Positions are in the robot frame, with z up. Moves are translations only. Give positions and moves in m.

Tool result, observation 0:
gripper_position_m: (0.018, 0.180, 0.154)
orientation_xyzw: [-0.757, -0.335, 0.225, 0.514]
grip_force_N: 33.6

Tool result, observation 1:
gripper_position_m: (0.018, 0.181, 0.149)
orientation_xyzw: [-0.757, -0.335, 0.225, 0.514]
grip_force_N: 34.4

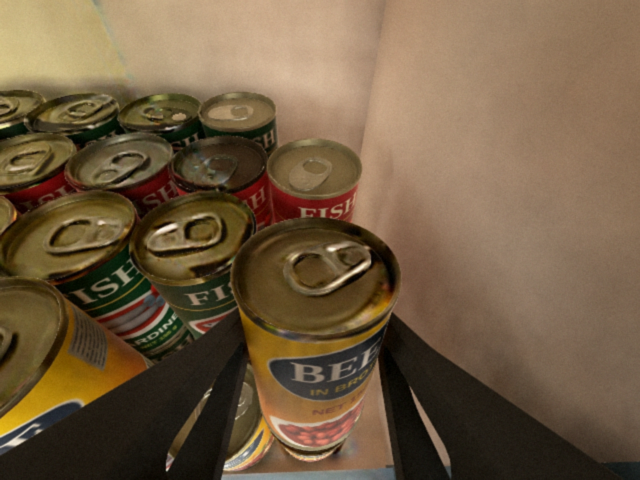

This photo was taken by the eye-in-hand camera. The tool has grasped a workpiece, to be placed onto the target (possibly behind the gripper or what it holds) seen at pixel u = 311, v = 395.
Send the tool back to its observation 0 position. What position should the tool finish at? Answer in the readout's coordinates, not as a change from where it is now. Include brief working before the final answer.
Now at (0.018, 0.181, 0.149)
Move by (0.000, -0.001, 0.005)
x: 0.018 + 0.000 = 0.018
y: 0.181 - 0.001 = 0.180
z: 0.149 + 0.005 = 0.154
So: (0.018, 0.180, 0.154)
